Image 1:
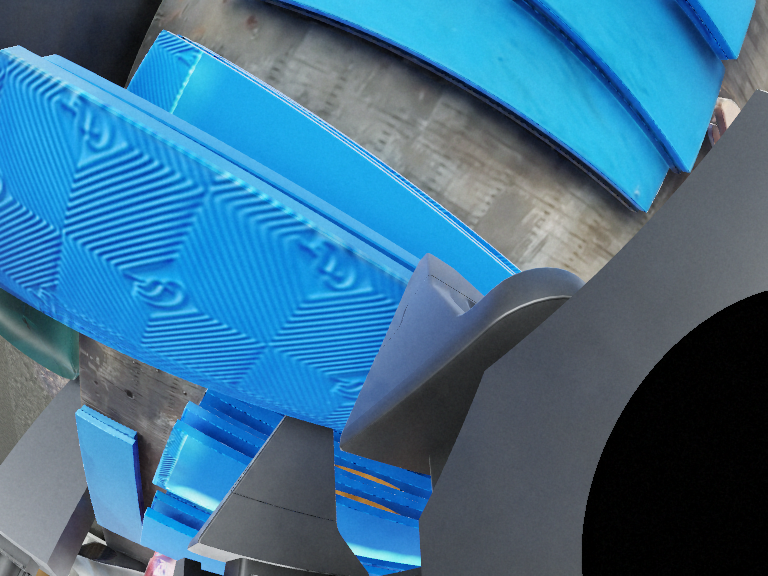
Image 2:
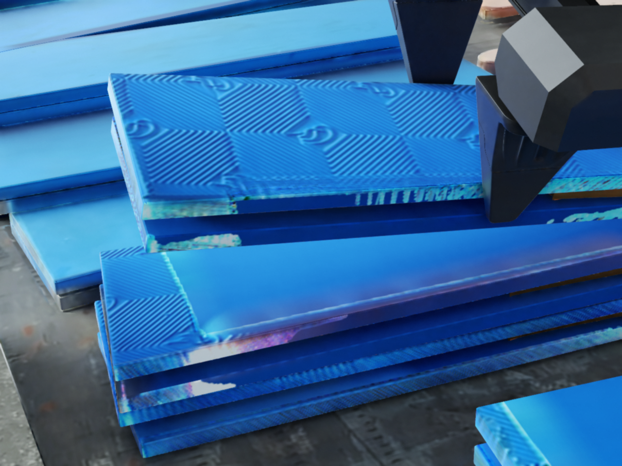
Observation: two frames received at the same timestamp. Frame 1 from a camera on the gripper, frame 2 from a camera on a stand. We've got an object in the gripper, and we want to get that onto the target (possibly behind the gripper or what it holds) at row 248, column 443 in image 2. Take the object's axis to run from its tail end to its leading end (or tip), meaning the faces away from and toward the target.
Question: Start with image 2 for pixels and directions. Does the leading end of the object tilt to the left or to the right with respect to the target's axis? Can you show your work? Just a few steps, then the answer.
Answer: Leading end at (479, 183)
10 mm back along its center line: (486, 163)
If it were straight, that would be at (480, 161)
The difference has a component of 5.5 px to the right
At about 2.52 px/mm, that's 5.5 / 2.52 = 2.2 mm
Its tail end leans asin(2.2 / 10) = 13° that way, so its leading end points to the left
=> left
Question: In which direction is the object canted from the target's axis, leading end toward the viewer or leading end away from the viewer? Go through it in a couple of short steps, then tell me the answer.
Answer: Leading end at (479, 183)
10 mm back along its center line: (486, 163)
If it were straight, that would be at (480, 161)
The difference has a component of 0.8 px toward the viewer
At about 1.16 px/mm, that's 0.8 / 1.16 = 0.7 mm
Its tail end leans asin(0.7 / 10) = 4° that way, so its leading end points away from the viewer
=> away
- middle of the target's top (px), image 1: (364, 275)
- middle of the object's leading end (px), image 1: (378, 339)
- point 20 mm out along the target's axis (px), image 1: (363, 295)
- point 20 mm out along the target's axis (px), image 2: (445, 207)
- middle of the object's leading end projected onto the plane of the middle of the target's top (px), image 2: (475, 251)
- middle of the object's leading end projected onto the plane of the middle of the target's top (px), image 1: (377, 300)
